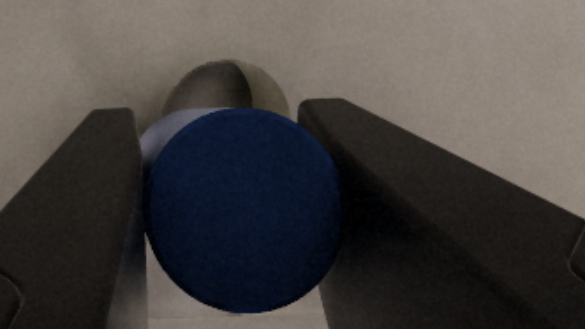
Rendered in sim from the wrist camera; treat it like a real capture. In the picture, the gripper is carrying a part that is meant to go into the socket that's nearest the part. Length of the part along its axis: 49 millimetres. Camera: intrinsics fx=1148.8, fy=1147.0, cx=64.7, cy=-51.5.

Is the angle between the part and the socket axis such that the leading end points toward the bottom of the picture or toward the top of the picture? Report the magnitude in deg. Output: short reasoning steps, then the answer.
Leading end at (195,175)
30 mm back along its center line: (221,192)
If it were straight, that would be at (290,248)
The difference has a component of 55.3 px toward the top of the picture
At about 10.41 px/mm, that's 55.3 / 10.41 = 5.3 mm
Its rear end leans asin(5.3 / 30) = 10° that way, so its leading end points toward the bottom of the picture
So: 10° down
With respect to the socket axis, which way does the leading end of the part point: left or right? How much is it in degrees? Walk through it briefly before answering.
Leading end at (195,175)
30 mm back along its center line: (221,192)
If it were straight, that would be at (290,248)
The difference has a component of 65.4 px left
At about 10.02 px/mm, that's 65.4 / 10.02 = 6.5 mm
Its rear end leans asin(6.5 / 30) = 13° that way, so its leading end points right
So: 13° right
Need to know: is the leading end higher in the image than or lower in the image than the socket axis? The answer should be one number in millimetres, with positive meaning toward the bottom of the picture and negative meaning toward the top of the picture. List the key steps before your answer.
Leading end at (195,175), socket at (226,128)
Gap along the axis ≈ 2.4 mm
Pushed straight in, it lands at (189,170)
Its miss has a component of 41.3 px toward the bottom of the picture
Scale that way ≈ 8.05 px/mm
Offset = 41.3 / 8.05 = 5.1 mm
So: 5.1
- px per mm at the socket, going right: 7.7
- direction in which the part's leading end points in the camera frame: [0.03, 0.14, 0.99]
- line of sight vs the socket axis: 22°
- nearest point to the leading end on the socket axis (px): (232,131)
